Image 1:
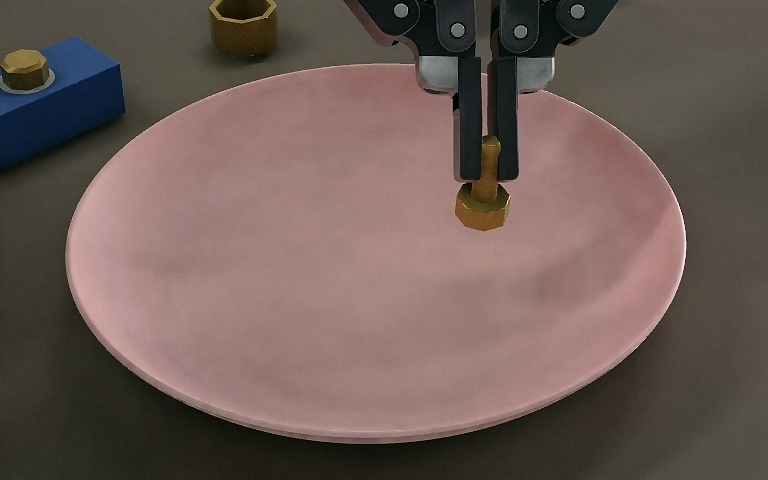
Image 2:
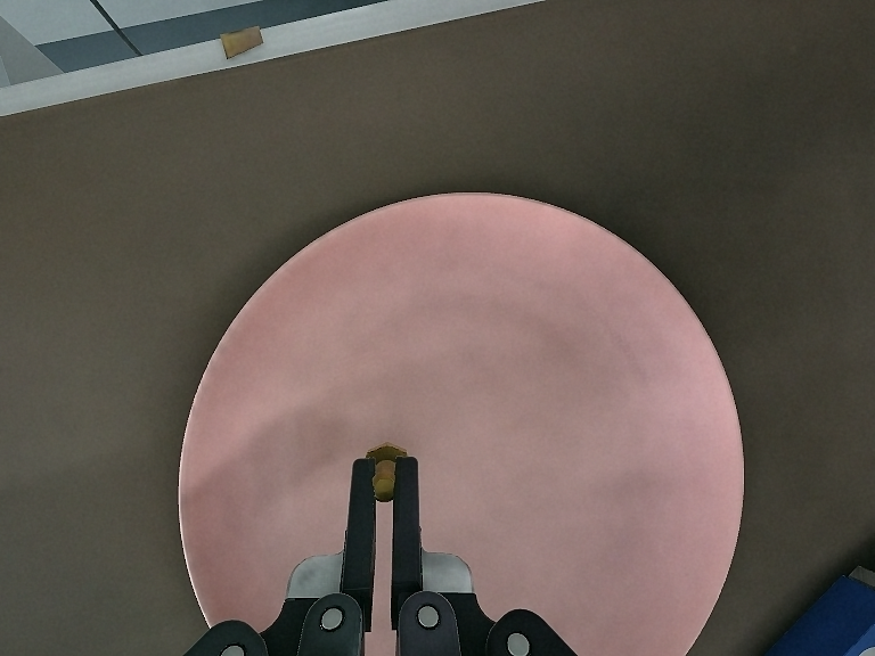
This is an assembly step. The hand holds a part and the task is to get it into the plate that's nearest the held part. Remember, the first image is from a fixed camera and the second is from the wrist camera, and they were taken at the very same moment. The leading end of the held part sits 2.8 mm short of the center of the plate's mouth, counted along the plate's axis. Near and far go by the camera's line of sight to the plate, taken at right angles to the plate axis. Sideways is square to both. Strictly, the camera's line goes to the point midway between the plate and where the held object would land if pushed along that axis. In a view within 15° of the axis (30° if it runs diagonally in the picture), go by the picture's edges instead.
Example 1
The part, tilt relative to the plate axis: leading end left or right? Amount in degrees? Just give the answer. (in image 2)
1° right
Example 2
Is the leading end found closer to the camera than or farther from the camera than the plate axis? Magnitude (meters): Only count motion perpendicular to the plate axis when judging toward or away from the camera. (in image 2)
0.0202 m closer
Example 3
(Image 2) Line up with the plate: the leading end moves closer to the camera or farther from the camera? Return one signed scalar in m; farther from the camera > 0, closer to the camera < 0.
0.0202
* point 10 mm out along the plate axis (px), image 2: (495, 484)
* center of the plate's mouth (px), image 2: (487, 476)
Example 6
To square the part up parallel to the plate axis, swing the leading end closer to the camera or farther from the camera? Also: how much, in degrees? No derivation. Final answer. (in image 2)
5° closer
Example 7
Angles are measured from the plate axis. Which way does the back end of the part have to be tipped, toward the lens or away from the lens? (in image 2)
Away from the lens
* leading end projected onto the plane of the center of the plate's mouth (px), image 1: (481, 224)
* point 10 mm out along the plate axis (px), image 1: (372, 197)
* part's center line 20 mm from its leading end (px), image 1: (486, 168)
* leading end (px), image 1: (481, 217)
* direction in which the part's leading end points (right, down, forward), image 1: [-0.05, 0.76, 0.65]
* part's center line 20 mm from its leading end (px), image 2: (385, 480)
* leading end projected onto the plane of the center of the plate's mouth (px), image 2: (387, 466)
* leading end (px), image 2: (387, 468)
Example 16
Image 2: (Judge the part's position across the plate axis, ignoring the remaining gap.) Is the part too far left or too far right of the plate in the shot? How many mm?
Left, 28.1 mm
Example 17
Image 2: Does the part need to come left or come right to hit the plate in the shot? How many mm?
Right, 28.1 mm
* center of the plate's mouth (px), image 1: (373, 222)
